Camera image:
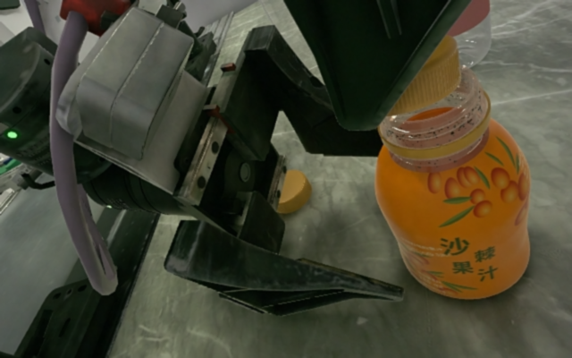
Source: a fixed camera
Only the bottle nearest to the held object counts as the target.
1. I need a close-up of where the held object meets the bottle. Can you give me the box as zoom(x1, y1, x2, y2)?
zoom(220, 0, 500, 280)
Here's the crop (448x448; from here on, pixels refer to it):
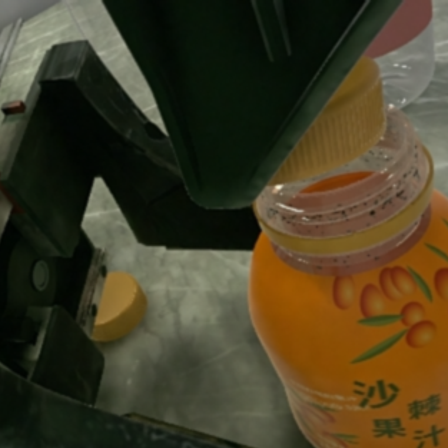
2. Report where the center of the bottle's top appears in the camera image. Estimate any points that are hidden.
(327, 146)
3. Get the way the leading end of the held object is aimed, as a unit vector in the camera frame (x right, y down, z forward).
[0.34, 0.79, 0.51]
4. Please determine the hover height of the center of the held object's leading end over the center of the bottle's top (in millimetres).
5 mm
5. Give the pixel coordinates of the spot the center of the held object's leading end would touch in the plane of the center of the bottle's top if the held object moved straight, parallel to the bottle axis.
(292, 162)
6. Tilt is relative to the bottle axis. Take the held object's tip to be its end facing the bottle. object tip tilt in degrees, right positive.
-4.8
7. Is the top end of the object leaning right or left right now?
Right
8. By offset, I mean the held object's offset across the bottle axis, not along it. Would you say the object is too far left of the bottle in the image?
Yes
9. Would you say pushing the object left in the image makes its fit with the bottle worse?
Yes
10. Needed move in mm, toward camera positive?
-2 mm
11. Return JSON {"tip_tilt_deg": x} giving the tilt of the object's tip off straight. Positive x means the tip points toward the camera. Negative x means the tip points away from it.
{"tip_tilt_deg": 11.1}
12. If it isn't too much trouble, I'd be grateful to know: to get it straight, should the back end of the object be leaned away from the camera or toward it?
Toward
